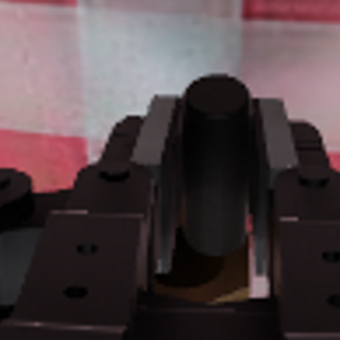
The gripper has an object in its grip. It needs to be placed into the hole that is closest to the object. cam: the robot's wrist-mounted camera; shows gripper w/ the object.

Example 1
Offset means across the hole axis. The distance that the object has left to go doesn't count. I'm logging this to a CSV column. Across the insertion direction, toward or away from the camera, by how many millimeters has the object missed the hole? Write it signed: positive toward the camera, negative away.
-3.0

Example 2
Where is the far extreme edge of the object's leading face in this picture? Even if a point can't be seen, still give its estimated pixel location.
(214, 207)

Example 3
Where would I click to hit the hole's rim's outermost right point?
(227, 255)

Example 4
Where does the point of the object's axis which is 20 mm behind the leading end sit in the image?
(216, 172)

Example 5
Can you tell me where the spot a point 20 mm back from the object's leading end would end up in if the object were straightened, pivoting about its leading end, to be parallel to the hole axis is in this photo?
(216, 167)

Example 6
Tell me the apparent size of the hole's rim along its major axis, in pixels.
87

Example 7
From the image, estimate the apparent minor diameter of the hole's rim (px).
62

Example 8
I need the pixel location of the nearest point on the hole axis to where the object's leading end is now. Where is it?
(183, 240)

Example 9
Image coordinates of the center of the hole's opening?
(183, 256)

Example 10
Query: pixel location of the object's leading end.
(215, 231)

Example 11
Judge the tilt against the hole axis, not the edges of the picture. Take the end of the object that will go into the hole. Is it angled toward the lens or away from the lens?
Away from the lens

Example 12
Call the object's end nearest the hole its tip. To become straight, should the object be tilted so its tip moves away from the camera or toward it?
It should be tilted so its tip moves toward the camera.

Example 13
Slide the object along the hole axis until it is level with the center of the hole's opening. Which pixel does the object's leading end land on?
(215, 246)

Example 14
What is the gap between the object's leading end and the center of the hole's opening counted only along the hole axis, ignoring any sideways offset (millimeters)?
5.4

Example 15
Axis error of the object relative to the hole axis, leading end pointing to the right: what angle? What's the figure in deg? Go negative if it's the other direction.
0
